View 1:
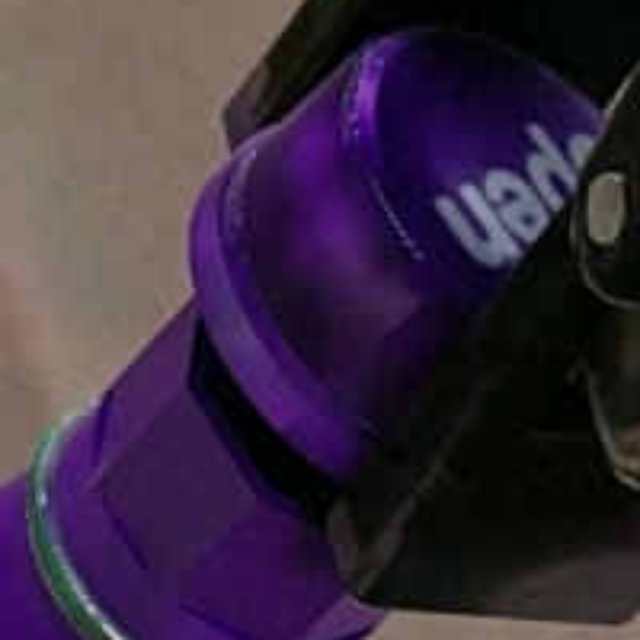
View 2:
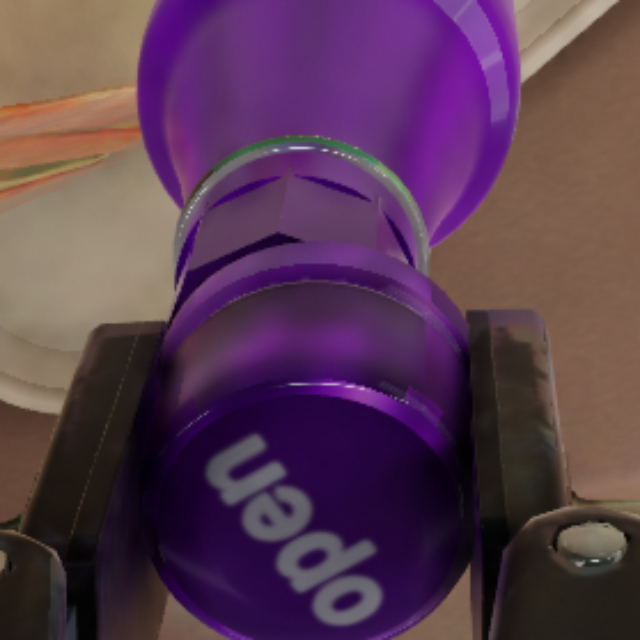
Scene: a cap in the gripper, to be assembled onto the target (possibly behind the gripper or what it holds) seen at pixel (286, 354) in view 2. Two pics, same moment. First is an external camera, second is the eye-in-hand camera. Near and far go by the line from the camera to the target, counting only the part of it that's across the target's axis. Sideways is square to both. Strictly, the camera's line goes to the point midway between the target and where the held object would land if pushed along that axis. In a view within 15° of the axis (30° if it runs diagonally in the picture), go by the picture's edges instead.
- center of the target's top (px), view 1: (337, 406)
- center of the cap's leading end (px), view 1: (365, 332)
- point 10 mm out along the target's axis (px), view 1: (416, 323)
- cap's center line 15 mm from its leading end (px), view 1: (502, 208)
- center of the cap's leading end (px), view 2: (320, 384)
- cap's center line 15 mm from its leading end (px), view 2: (310, 503)
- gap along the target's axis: 4.0 mm
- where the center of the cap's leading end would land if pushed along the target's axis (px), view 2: (323, 359)
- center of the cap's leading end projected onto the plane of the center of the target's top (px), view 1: (334, 365)
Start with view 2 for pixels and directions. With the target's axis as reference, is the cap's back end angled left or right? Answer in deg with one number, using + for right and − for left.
1
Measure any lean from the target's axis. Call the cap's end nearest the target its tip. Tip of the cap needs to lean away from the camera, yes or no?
Yes
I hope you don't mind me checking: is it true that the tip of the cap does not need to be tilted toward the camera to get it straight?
Yes
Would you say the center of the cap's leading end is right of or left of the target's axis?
right
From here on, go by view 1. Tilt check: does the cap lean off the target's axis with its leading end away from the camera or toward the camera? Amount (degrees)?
toward, 4 deg
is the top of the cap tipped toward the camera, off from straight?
no
